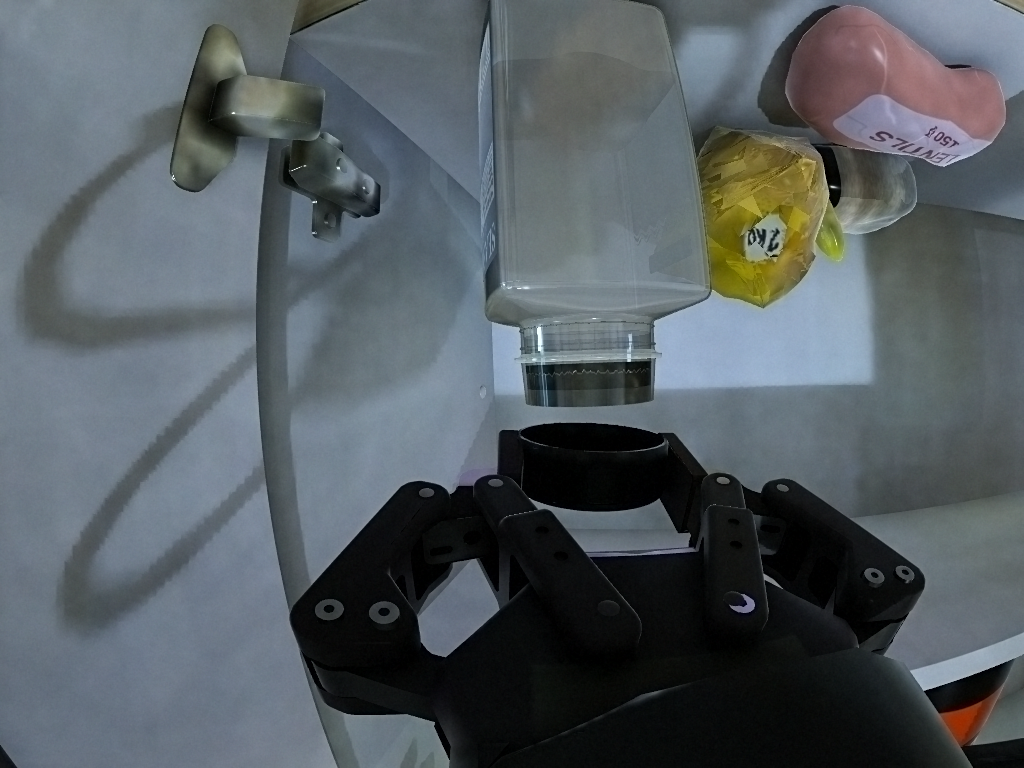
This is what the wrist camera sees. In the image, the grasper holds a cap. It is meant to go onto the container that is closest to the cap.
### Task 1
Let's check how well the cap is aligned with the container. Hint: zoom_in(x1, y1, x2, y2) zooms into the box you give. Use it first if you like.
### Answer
zoom_in(460, 270, 750, 560)
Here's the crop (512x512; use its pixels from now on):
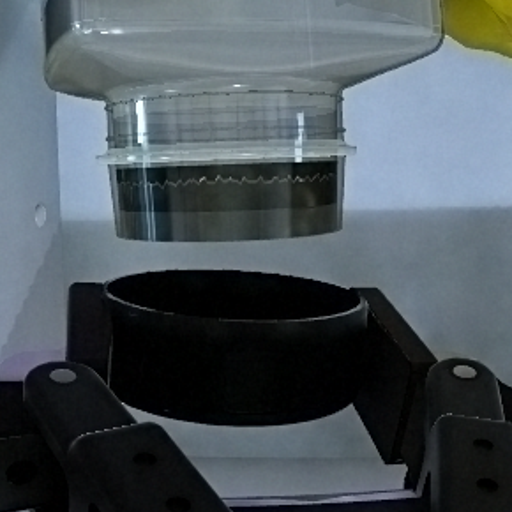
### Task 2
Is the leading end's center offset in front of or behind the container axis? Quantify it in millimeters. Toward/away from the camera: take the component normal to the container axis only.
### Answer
Can't tell exactly from this view: probably between 25.0 mm in front and 5.0 mm in front. I'd look again from closer, or from another side.
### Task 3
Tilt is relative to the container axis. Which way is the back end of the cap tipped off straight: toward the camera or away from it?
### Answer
The back end is tipped away from the camera.
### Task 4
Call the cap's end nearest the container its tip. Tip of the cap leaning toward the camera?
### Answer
Yes
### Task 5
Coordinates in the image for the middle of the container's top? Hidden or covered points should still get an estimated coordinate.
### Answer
(229, 231)
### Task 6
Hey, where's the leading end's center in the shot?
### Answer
(233, 291)
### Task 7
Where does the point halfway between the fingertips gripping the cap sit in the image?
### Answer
(224, 322)
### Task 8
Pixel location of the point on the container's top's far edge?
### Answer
(229, 223)
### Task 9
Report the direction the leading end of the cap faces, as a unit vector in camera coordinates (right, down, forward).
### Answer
[0.03, -1.00, -0.08]
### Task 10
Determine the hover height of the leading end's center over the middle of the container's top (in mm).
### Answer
11.3
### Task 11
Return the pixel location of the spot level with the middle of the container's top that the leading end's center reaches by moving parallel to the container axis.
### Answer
(232, 235)
